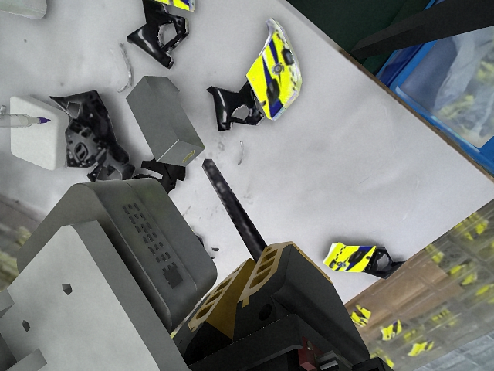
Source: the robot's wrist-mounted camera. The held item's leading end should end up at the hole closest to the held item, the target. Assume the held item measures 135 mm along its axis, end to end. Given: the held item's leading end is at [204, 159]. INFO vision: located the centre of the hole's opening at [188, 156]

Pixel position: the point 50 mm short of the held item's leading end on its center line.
[236, 212]
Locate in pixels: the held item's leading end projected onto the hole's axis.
[193, 164]
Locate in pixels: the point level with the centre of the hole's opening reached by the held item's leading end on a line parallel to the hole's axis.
[199, 151]
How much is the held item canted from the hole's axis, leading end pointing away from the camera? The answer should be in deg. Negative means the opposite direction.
-1
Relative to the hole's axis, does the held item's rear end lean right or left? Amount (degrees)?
right, 2°
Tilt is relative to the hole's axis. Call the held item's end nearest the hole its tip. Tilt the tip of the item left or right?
Right
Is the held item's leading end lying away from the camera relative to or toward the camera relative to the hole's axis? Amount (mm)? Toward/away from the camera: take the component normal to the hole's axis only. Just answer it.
away, 1 mm
